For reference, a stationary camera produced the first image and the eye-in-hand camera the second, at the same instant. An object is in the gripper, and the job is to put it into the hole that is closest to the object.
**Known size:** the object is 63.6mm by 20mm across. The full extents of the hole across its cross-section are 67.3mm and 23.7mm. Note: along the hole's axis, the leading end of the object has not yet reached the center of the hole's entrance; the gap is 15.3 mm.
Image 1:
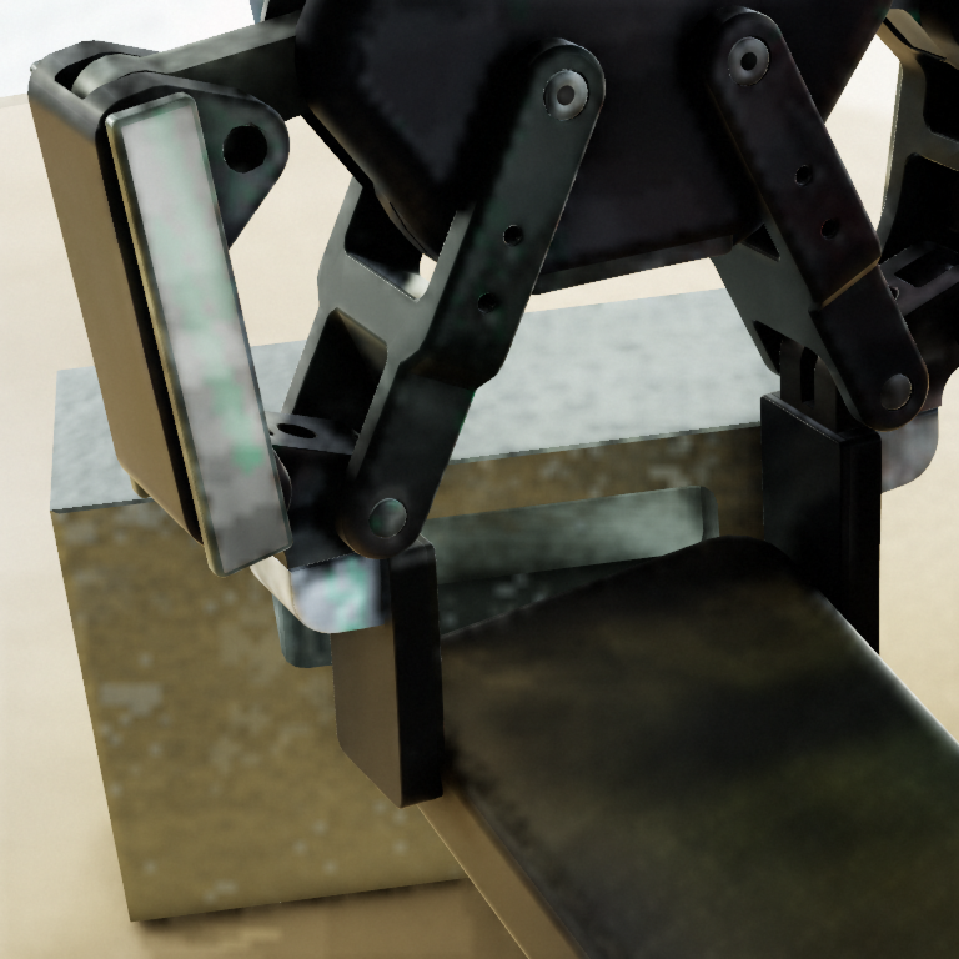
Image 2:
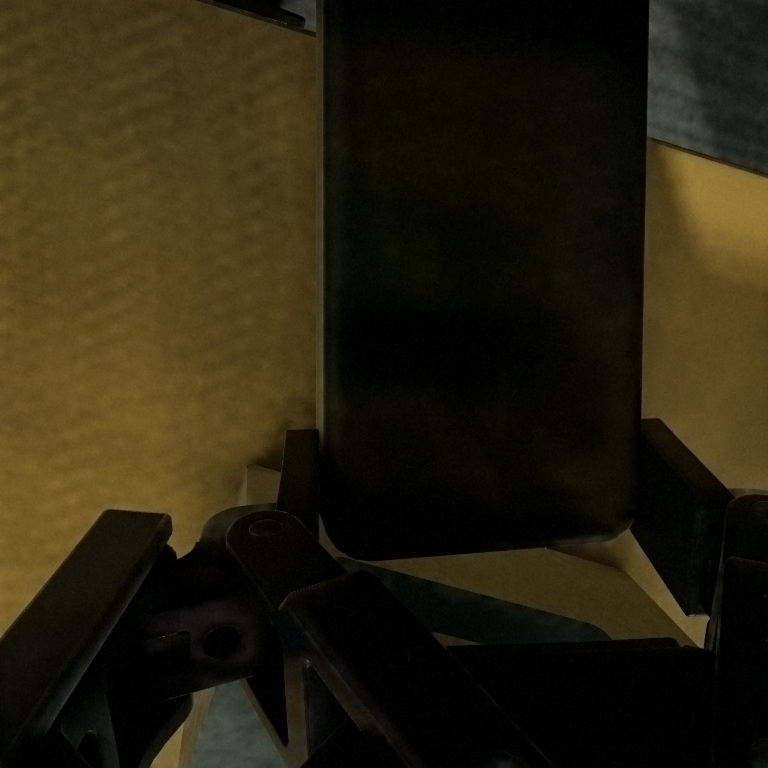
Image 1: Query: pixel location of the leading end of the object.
(569, 633)
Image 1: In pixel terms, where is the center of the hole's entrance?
(497, 578)
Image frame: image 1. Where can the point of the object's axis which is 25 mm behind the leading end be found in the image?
(652, 735)
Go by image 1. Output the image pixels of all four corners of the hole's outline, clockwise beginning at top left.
(262, 539), (718, 482), (724, 614), (282, 671)
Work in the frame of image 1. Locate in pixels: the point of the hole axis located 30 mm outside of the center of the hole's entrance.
(521, 696)
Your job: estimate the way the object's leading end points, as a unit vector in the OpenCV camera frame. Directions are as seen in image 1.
[-0.44, -0.52, 0.73]
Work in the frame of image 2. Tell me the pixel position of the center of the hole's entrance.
(485, 618)
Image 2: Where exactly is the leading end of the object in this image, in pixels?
(473, 541)
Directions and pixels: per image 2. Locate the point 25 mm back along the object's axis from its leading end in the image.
(474, 421)
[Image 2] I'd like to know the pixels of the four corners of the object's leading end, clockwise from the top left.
(337, 534), (581, 519), (619, 548), (346, 567)
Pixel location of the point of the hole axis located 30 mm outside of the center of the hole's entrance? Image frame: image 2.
(538, 489)
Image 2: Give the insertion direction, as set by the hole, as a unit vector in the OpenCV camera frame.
[-0.34, 0.93, 0.17]
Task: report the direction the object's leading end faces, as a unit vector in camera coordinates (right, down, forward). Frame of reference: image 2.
[0.01, 0.99, 0.15]
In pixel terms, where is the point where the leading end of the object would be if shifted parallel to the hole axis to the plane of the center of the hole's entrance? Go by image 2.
(447, 606)
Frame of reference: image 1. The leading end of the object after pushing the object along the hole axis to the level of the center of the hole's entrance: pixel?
(555, 575)
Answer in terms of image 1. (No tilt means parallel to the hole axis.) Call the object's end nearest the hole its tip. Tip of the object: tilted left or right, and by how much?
Left by 19°
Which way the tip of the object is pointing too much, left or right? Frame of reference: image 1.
It points too much to the left.
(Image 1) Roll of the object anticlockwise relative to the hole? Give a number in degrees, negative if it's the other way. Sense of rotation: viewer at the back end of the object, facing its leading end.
-1
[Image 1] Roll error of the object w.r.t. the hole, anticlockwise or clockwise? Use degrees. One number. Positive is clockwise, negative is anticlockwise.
1
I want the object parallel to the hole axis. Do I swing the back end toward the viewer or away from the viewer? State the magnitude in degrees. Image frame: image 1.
Toward, 7 degrees
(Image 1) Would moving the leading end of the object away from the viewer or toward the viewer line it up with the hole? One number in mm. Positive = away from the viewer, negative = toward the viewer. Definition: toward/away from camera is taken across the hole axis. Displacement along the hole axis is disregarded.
-1.7
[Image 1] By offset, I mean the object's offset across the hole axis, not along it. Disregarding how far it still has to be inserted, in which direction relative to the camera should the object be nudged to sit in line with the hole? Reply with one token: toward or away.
toward
